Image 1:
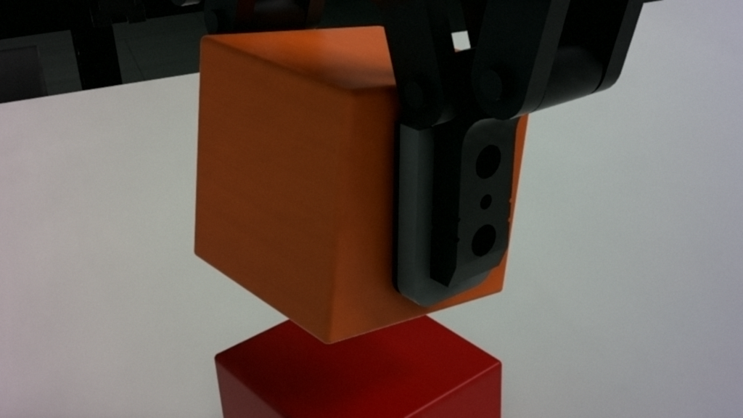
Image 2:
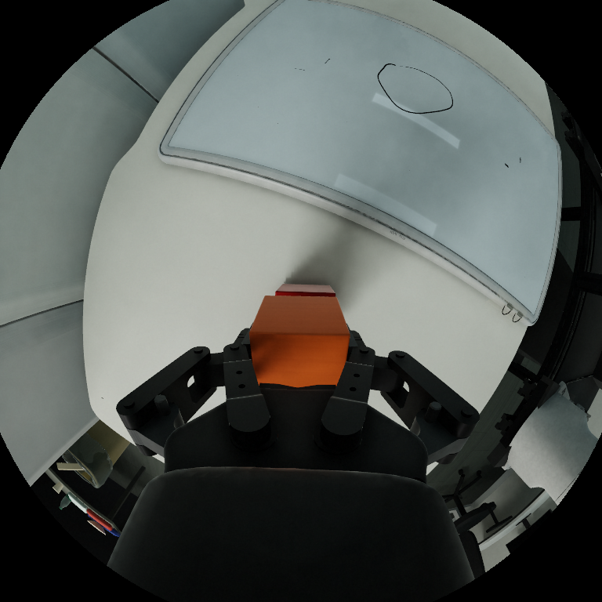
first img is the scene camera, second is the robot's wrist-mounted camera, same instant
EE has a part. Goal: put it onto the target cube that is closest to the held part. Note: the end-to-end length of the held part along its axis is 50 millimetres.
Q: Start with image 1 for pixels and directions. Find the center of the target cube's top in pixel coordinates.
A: (355, 357)
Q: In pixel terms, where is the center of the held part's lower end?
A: (346, 274)
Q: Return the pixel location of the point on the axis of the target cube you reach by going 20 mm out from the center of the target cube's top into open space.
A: (351, 286)
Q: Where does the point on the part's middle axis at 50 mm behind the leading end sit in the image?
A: (366, 53)
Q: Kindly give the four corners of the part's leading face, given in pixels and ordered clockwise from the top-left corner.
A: (191, 255), (361, 219), (504, 293), (326, 348)
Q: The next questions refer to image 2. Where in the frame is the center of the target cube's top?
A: (304, 321)
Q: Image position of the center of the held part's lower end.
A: (300, 327)
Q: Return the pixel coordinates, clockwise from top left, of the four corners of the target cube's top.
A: (275, 291), (335, 293), (332, 349), (274, 347)
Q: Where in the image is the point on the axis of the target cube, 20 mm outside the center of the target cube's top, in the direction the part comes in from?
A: (304, 329)
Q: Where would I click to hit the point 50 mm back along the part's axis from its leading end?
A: (298, 373)
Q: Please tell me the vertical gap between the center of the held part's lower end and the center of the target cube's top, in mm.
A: 25.8 mm
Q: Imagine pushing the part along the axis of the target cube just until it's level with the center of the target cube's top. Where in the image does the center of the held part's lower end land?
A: (301, 317)
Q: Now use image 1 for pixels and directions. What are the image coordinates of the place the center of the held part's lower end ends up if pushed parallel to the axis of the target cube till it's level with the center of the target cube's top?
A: (353, 367)
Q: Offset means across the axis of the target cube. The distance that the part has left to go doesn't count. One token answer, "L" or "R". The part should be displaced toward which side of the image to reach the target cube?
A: R
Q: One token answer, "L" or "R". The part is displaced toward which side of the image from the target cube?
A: L
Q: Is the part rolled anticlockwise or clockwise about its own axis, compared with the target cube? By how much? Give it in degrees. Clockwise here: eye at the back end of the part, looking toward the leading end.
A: 0 deg
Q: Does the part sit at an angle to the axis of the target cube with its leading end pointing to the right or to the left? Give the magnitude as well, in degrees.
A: left, 8 deg
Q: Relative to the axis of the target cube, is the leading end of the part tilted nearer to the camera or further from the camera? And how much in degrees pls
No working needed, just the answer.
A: nearer, 8 deg
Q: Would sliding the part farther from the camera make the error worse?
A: No
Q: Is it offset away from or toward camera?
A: Toward
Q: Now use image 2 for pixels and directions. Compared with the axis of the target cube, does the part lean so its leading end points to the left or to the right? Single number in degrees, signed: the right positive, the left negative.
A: -2
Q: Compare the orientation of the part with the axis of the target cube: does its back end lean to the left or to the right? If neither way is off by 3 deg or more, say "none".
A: none
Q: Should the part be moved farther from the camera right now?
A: Yes
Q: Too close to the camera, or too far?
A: Too close.
